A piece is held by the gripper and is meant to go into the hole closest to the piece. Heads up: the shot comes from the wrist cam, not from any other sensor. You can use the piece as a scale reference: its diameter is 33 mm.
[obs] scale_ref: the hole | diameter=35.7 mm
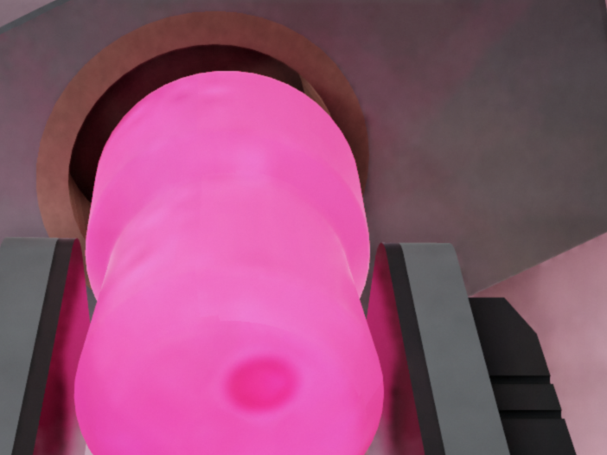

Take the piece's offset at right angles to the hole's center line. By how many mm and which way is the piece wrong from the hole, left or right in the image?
2 mm right

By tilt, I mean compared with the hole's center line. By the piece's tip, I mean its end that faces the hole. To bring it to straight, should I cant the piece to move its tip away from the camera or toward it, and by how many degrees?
Tip toward the camera, 4°

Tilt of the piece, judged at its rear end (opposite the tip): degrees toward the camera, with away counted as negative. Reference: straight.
4°

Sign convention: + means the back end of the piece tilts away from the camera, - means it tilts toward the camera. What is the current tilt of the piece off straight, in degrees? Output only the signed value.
-4

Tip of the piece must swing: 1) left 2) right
1
